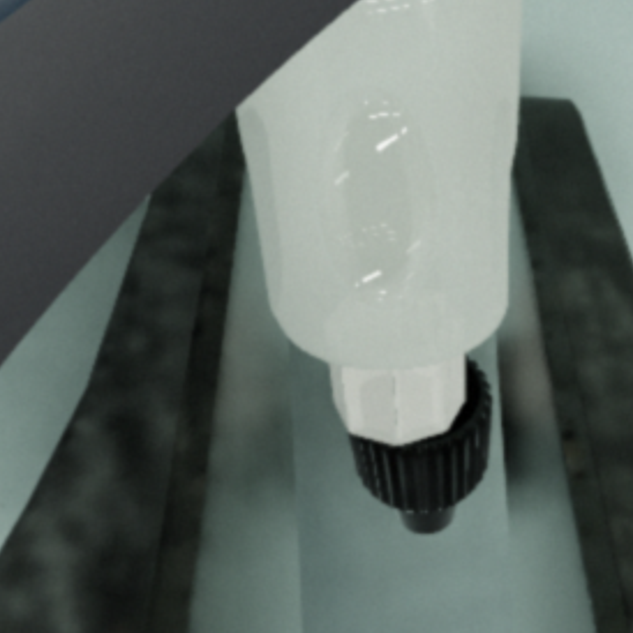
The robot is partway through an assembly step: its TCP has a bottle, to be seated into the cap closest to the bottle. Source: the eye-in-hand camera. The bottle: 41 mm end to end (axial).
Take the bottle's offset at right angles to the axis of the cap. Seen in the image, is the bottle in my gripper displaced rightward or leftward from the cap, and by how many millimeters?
Leftward, 1.8 mm
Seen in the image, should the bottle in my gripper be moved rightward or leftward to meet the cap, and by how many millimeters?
Rightward, 1.8 mm
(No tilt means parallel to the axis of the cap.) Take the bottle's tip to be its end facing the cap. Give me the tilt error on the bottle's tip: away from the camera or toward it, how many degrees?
Toward the camera, 9.2°
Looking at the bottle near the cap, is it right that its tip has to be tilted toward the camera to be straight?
No
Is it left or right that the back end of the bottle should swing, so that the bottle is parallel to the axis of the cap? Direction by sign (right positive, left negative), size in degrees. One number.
-1.4
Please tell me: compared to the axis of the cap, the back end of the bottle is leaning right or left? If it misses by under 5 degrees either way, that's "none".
none
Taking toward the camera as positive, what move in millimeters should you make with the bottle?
-8.3 mm
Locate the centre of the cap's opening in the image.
(416, 391)
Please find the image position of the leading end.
(399, 400)
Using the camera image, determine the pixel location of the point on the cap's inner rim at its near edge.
(421, 442)
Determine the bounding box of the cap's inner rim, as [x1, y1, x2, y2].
[353, 346, 480, 442]
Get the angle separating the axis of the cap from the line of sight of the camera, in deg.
41.1 degrees
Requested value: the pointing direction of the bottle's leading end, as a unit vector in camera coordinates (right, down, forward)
[0.00, 0.78, 0.62]
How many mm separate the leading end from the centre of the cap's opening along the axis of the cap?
8.4 mm
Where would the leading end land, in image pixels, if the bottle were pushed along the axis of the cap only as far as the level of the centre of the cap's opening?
(405, 454)
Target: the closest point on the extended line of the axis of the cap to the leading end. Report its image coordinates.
(412, 336)
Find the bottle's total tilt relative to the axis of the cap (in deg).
9.3 degrees
